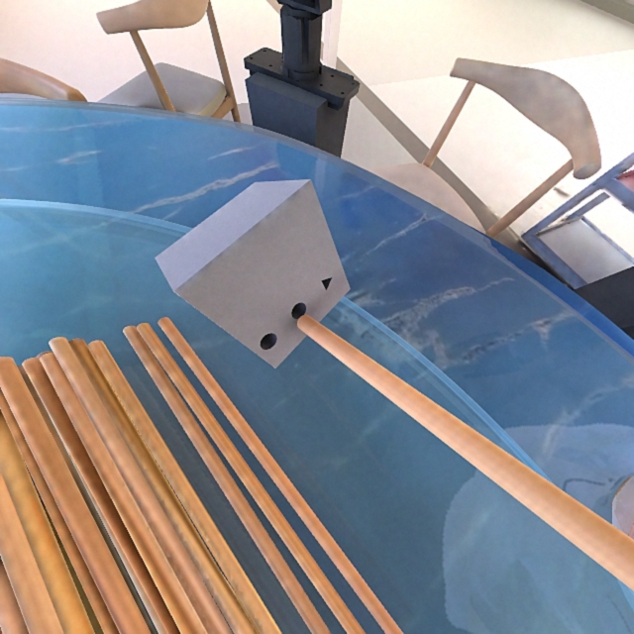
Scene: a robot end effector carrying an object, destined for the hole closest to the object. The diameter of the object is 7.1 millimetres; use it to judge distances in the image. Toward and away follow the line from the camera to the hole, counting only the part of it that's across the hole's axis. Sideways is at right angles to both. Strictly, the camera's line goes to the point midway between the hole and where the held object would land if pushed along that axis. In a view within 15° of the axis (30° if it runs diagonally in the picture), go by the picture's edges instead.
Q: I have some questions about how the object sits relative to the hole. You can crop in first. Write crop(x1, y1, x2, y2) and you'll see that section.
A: crop(250, 280, 350, 380)
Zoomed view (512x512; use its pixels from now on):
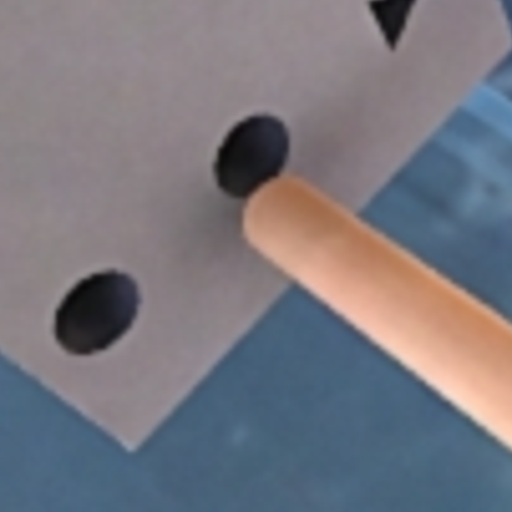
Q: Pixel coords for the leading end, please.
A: (273, 209)
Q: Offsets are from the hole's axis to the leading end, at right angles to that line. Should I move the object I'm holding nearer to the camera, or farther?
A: I should move it nearer.
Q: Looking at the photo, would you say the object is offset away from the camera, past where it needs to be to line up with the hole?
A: Yes
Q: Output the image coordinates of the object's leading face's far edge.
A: (295, 224)
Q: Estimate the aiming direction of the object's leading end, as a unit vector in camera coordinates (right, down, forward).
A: [-0.64, -0.42, 0.64]
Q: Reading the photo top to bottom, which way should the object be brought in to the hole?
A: Toward the top
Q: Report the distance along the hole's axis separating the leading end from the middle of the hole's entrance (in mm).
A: 2.7 mm
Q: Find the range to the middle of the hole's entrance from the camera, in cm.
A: 9.0 cm
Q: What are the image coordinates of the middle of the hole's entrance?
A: (252, 156)
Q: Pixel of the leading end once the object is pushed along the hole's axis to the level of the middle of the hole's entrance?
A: (254, 196)
